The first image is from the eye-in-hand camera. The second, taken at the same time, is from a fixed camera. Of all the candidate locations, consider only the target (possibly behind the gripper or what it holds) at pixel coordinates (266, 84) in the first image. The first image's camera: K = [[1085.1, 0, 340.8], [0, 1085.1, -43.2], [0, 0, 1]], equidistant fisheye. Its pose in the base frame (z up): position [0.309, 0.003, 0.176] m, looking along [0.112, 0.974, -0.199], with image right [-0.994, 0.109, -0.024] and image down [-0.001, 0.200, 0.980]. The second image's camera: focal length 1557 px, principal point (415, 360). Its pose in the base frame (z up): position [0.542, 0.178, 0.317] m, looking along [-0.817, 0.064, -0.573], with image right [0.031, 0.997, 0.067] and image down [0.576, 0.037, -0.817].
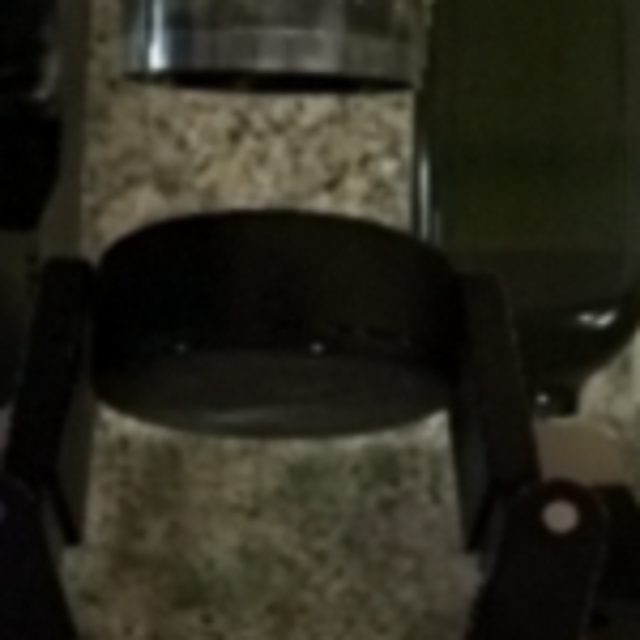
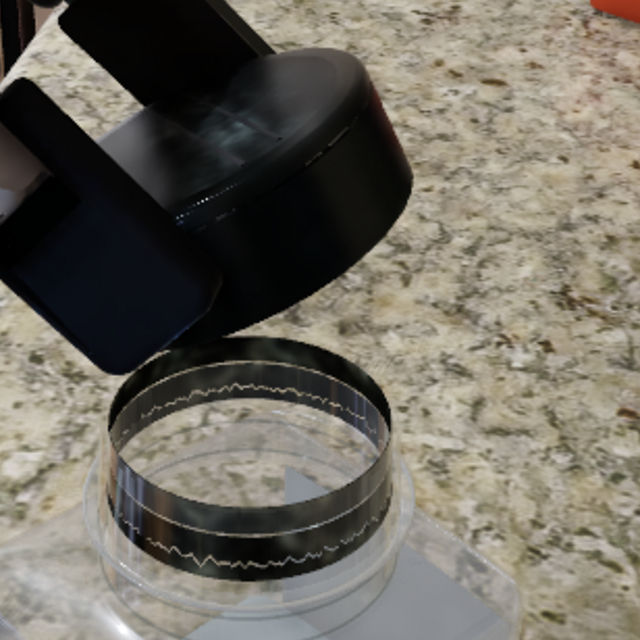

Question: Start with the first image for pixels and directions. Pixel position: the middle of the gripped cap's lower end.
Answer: (275, 281)
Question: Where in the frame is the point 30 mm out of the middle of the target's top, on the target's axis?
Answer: (261, 276)
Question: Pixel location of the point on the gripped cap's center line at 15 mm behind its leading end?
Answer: (273, 374)
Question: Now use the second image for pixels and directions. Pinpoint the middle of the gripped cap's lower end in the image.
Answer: (250, 246)
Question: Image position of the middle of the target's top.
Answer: (251, 415)
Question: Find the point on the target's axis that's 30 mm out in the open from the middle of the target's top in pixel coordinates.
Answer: (252, 257)
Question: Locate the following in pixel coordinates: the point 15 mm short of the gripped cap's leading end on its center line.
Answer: (206, 162)
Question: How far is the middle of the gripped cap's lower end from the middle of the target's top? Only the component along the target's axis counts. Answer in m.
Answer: 0.031 m
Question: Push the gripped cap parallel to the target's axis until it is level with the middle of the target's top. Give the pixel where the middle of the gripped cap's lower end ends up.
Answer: (249, 407)
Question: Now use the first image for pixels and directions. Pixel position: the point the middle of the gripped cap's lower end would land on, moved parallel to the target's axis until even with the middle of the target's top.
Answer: (280, 84)
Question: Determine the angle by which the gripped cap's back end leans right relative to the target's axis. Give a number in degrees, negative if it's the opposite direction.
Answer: 0
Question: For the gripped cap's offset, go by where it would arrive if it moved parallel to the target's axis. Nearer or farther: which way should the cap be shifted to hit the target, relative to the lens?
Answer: Farther
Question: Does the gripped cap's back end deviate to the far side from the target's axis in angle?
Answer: No
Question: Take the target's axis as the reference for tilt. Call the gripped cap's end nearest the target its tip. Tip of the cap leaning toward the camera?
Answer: No
